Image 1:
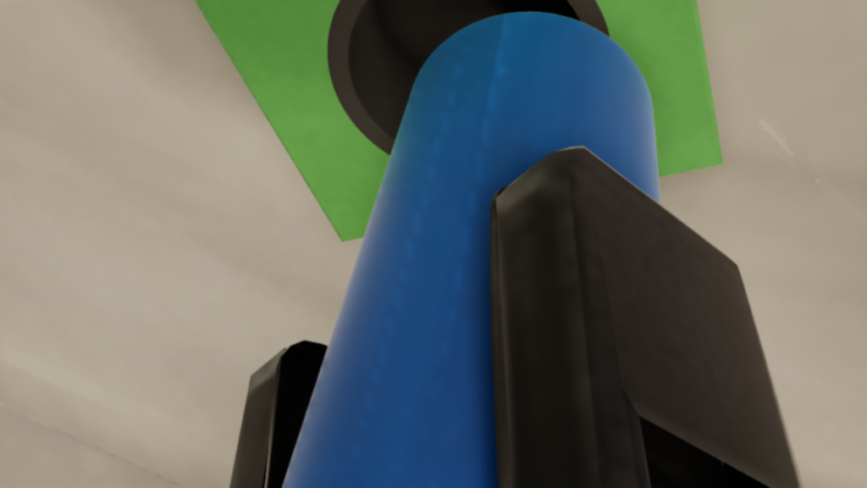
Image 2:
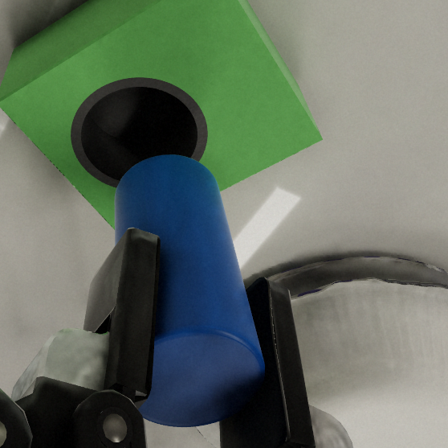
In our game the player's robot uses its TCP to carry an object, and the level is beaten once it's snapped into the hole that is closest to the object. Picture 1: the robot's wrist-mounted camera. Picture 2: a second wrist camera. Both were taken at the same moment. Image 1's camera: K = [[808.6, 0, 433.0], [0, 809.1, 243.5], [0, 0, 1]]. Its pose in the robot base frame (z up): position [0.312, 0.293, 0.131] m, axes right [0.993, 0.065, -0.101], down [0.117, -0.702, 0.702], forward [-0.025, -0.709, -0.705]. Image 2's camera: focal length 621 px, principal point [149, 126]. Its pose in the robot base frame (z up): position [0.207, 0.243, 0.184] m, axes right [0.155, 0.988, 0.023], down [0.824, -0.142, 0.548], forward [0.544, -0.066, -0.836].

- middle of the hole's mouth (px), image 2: [139, 137]
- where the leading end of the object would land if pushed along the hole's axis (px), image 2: [164, 156]
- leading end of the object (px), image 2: [166, 197]

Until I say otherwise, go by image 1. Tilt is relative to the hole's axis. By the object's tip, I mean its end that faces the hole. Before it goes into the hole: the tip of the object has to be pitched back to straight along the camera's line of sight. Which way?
Toward the lens

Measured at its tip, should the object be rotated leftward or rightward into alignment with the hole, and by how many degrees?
Leftward, 3°
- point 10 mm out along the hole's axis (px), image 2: [139, 157]
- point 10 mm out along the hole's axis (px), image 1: [462, 110]
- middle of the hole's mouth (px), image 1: [467, 70]

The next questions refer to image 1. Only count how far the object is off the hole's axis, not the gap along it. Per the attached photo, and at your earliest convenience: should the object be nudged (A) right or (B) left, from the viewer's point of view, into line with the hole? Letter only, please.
B

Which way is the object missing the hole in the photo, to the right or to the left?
It's missing it to the right.
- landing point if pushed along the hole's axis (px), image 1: [531, 38]
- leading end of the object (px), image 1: [528, 120]
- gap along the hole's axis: 19.3 mm
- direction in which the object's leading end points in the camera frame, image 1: [0.15, -0.67, 0.73]

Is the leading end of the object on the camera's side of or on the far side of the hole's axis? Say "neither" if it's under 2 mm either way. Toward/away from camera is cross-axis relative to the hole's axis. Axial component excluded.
camera's side

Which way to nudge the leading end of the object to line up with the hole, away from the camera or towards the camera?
away

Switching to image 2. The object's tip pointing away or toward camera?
away
